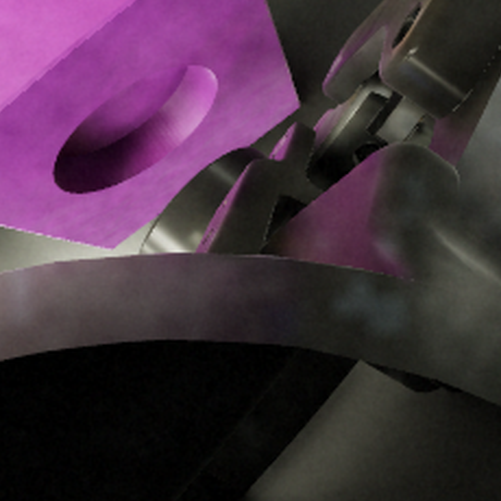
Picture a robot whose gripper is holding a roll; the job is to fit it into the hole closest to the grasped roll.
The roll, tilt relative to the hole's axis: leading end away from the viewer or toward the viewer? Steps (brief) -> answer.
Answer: If it were straight, the roll would be seen about 76° from end-on
It's seen about 69° from end-on
Its tail end leans 76 - 69 = 7° toward the viewer, so its leading end points away from the viewer
Answer: away
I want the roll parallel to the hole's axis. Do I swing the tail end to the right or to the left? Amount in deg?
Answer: 13° left
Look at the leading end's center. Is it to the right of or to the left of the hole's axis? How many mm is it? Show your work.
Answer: Leading end at (200, 220), hole at (138, 133)
Gap along the axis ≈ 29.9 mm
Pushed straight in, it lands at (139, 133)
Its miss has a component of 1.6 px to the right
Scale that way ≈ 3.66 px/mm
Offset = 1.6 / 3.66 = 0.4 mm
Answer: 0.4 mm right
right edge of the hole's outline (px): (216, 79)
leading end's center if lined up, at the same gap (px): (198, 221)
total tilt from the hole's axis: 15°
